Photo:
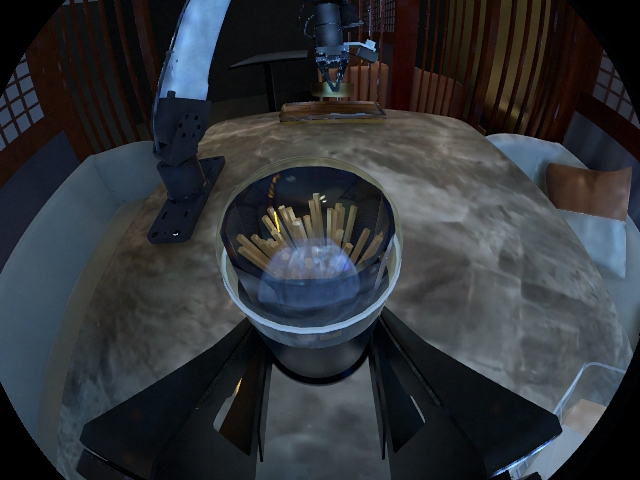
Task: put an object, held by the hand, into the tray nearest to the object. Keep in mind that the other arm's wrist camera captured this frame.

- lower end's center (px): (332, 95)
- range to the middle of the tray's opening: 61.4 cm
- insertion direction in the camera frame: [0.03, 0.66, 0.75]
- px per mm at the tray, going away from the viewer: 0.1
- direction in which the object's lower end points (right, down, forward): [0.01, 0.78, 0.62]

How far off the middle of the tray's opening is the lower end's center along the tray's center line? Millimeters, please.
Hard to tell from this far: roughly 1 to 64 mm. A closer look would help.
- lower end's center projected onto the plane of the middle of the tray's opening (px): (332, 106)

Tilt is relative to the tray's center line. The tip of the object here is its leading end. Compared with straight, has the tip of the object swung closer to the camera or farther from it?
closer

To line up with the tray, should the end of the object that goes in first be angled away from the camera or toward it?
away

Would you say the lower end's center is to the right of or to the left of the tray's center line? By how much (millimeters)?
Can't tell exactly from this view: probably between 4 mm left and 7 mm right. A closer look or another angle would help.
